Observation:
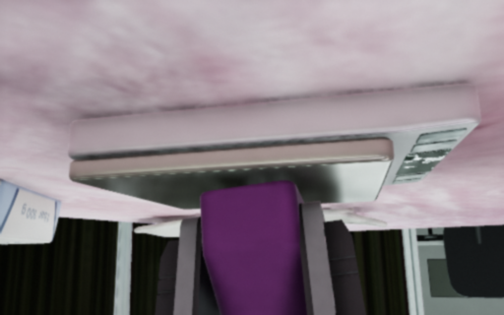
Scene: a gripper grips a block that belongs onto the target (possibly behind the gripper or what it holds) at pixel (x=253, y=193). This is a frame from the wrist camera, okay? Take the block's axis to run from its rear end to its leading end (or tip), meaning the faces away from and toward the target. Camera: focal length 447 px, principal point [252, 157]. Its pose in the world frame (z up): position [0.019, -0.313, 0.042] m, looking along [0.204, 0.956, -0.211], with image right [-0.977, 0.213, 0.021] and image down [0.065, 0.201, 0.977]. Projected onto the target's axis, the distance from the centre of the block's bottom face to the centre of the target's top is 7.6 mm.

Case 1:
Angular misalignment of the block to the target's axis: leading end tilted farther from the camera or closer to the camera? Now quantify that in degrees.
7° farther
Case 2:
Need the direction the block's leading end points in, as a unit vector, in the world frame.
[0.09, 0.11, -0.99]
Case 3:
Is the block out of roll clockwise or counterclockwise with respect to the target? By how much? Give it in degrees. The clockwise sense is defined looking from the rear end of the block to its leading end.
1° clockwise
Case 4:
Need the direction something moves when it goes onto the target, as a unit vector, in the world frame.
[0.00, 0.00, -1.00]
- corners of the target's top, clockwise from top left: [59, 180], [399, 159], [377, 201], [182, 210]
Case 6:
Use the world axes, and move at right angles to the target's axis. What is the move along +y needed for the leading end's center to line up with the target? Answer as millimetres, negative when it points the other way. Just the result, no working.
15.6
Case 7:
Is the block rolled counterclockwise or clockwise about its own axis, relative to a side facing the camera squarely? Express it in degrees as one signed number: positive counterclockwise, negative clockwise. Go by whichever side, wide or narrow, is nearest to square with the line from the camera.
9
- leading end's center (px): [264, 208]
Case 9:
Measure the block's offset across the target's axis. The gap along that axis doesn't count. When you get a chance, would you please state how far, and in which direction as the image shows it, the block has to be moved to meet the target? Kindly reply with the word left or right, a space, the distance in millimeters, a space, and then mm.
left 3.8 mm
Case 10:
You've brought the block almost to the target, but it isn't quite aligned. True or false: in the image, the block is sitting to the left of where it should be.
False
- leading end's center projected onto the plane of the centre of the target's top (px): [264, 186]
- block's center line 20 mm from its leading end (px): [270, 269]
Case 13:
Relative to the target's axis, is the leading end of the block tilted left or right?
left
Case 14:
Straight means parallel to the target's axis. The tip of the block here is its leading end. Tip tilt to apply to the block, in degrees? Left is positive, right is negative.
-4°
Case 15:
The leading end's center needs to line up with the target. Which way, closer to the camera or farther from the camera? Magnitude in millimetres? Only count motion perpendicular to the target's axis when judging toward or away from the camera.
Unclear from this view: probably between 10.0 mm farther and 23.0 mm farther. A closer look or another angle would help.
